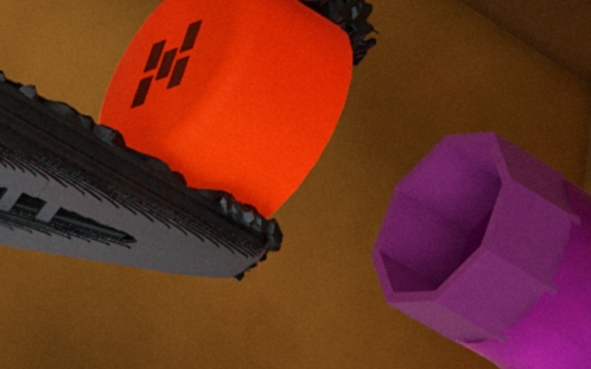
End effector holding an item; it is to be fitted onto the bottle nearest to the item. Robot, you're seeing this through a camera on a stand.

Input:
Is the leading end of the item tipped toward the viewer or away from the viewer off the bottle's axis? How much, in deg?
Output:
toward, 5 deg
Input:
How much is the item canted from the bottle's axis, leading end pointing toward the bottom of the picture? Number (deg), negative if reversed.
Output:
1
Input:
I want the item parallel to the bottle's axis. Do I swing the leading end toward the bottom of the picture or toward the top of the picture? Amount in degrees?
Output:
up, 1 deg
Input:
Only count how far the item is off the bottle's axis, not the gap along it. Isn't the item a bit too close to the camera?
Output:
Yes
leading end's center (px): (269, 129)
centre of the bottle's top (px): (440, 217)
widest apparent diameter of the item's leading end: 252 px
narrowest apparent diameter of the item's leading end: 111 px
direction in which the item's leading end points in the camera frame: [0.74, 0.48, 0.48]
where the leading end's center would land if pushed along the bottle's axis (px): (445, 234)
